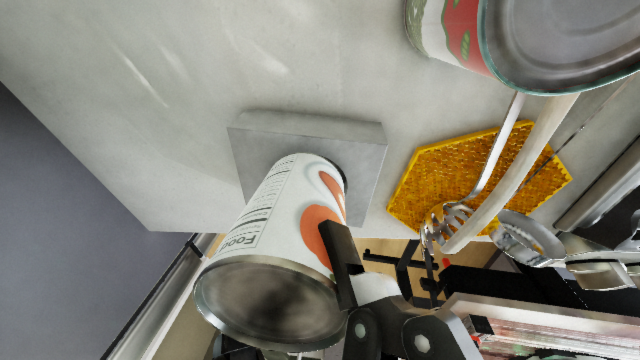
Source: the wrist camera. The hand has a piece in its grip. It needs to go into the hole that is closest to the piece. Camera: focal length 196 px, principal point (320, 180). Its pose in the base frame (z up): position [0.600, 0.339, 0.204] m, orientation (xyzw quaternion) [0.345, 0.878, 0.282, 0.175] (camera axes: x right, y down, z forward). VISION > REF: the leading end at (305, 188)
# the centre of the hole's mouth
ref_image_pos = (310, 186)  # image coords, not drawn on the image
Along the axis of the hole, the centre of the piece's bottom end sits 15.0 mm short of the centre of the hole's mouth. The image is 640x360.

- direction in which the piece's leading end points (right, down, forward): [0.08, -0.48, 0.87]
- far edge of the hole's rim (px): (303, 211)
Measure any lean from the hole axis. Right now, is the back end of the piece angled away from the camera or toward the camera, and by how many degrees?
Toward the camera, 10 degrees
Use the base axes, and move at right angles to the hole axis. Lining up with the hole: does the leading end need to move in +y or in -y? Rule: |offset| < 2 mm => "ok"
+y
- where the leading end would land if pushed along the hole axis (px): (307, 178)
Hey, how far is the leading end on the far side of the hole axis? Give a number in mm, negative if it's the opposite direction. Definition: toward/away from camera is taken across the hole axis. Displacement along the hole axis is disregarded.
-9.3
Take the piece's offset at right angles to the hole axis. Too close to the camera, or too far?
Too close.
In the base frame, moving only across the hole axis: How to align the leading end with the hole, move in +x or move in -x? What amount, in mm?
5.8 mm +x
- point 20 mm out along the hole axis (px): (306, 199)
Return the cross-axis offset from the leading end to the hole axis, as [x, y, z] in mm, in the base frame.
[5.8, 8.3, 0.0]
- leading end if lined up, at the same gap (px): (307, 196)
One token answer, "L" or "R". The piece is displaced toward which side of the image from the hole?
L
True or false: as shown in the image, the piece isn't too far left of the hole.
False
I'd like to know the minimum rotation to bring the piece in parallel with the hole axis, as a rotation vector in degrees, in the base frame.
[-5, 8, 0]
